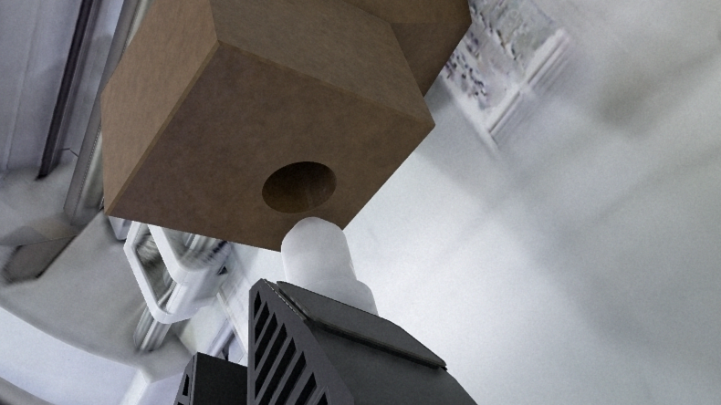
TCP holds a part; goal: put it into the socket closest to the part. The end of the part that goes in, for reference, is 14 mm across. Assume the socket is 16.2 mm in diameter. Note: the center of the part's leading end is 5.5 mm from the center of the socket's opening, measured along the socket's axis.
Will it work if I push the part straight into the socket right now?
No. Shift the part 6.6 mm toward the viewer. Then guide it straight in.
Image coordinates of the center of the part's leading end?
(309, 225)
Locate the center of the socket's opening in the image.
(299, 188)
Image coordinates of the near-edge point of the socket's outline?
(293, 163)
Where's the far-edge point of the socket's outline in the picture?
(305, 211)
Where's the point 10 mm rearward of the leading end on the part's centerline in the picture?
(317, 261)
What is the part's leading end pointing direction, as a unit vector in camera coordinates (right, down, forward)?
[-0.26, -0.70, 0.66]
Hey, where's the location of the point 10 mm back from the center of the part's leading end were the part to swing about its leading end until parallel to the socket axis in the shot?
(318, 261)
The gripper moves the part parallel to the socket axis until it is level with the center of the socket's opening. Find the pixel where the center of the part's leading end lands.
(304, 207)
